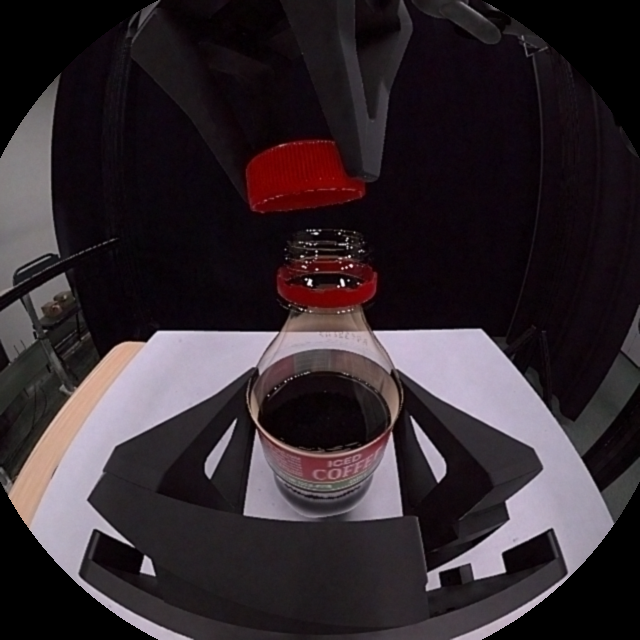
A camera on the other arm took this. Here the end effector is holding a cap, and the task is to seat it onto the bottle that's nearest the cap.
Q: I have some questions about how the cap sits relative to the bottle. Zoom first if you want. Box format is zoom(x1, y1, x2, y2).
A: zoom(210, 70, 420, 280)
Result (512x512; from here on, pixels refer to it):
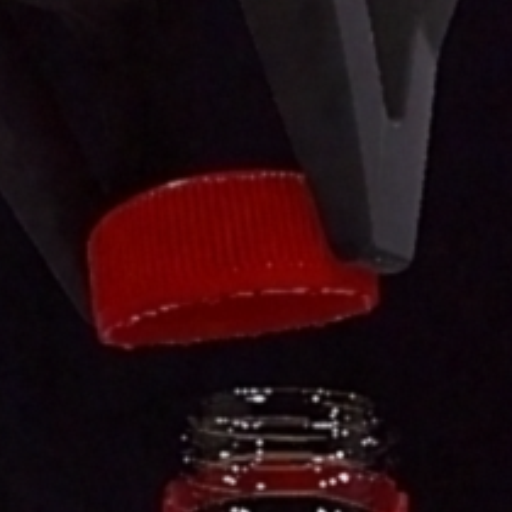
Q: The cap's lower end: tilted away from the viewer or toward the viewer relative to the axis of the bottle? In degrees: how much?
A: toward, 10.0 degrees
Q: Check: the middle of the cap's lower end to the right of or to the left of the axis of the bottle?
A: left
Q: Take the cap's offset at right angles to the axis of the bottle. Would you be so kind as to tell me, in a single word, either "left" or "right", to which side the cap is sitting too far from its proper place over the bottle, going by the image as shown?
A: left
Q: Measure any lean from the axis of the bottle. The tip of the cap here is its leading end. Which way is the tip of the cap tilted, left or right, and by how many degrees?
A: Right, 7.2 degrees
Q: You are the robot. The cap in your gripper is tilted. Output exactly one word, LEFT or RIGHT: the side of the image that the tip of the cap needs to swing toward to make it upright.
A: LEFT
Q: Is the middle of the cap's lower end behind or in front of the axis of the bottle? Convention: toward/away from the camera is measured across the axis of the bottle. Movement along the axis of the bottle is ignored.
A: in front
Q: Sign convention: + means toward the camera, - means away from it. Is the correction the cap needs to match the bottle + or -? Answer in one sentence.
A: The correction is -.
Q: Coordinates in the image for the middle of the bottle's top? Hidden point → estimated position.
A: (286, 402)
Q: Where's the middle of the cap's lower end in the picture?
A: (239, 323)
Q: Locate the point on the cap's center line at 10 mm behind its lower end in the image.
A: (227, 236)
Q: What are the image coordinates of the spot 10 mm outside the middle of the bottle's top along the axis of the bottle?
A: (286, 319)
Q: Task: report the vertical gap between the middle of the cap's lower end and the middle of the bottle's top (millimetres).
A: 9.7 mm
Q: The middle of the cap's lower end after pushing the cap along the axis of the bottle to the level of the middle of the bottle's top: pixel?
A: (240, 409)
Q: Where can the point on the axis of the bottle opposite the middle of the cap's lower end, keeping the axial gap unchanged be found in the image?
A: (286, 321)
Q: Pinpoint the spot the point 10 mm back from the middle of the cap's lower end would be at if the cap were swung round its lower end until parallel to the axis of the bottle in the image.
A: (238, 232)
